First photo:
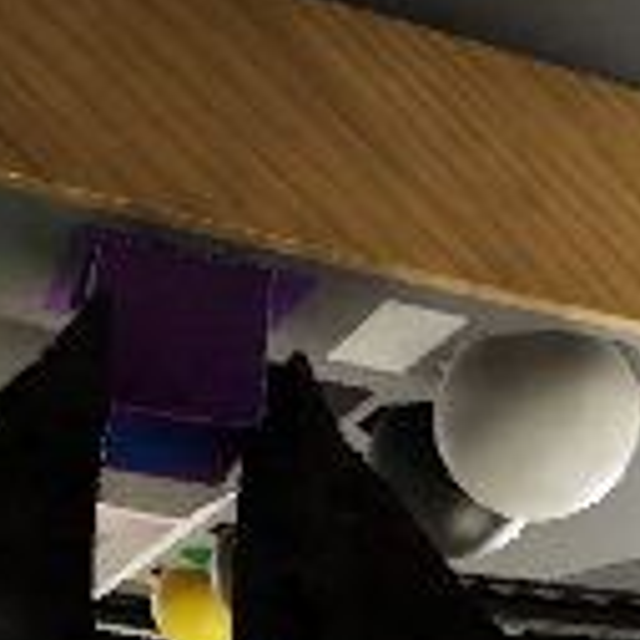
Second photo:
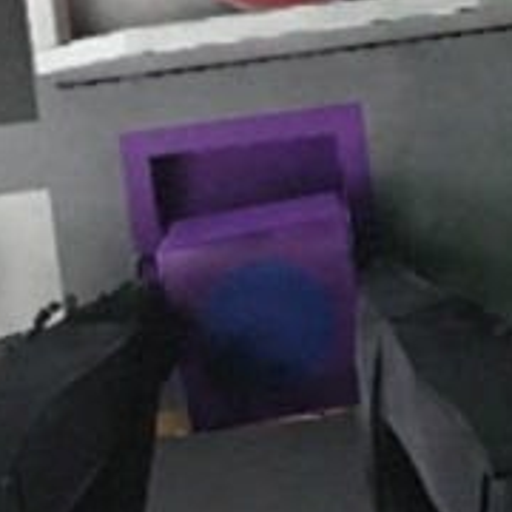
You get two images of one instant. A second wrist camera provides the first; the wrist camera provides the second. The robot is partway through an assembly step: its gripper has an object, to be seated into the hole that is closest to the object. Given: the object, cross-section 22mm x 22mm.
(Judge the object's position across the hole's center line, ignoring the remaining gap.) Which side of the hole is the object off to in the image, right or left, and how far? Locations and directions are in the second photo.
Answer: Right, 2.0 mm
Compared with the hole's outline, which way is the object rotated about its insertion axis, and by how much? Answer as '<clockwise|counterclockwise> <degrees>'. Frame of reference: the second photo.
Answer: counterclockwise 4
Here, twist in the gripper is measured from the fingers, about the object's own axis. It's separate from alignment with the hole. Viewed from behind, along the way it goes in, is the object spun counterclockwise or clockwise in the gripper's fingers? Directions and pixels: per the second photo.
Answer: counterclockwise
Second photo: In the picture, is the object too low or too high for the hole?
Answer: It's too low in the picture.
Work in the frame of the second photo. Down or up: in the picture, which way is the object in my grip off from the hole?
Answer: down
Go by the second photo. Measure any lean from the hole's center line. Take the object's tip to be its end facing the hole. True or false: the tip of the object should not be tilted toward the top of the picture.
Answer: True
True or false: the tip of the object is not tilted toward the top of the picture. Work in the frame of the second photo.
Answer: False
